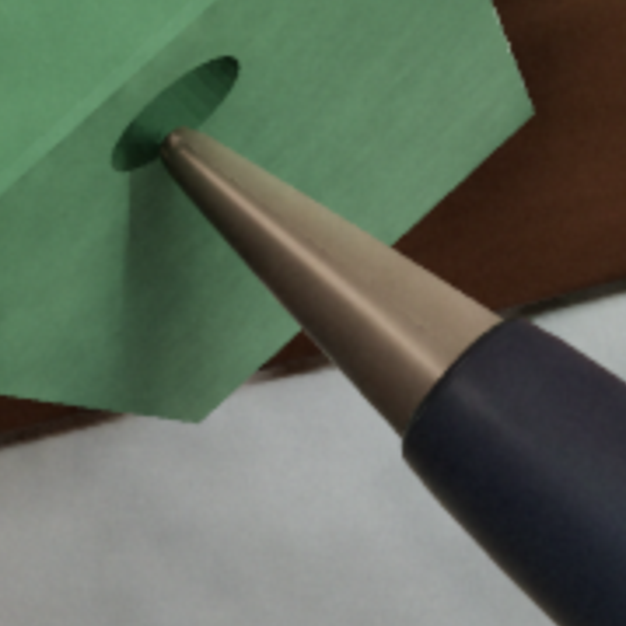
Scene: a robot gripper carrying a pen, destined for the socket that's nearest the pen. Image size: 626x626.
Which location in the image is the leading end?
(167, 137)
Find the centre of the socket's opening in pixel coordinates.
(176, 114)
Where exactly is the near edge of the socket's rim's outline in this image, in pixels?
(158, 94)
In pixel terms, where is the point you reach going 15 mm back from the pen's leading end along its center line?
(424, 361)
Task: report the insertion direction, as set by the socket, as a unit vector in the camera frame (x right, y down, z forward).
[-0.69, -0.72, 0.11]
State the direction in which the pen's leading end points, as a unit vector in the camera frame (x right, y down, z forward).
[-0.76, -0.64, 0.13]
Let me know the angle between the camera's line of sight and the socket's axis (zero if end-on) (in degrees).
72
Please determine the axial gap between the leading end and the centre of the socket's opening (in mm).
0.9
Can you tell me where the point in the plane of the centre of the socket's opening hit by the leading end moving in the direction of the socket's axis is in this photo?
(153, 122)
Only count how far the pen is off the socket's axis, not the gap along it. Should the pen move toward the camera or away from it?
away
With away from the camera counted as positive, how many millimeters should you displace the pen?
1.3 mm
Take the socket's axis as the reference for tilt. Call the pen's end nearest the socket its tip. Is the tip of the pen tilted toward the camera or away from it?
away
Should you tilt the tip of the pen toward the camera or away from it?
toward
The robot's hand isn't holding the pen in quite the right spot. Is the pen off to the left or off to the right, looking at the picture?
It's off to the left.
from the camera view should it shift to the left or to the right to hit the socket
to the right
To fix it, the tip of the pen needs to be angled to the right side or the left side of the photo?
It needs to be angled to the right side.
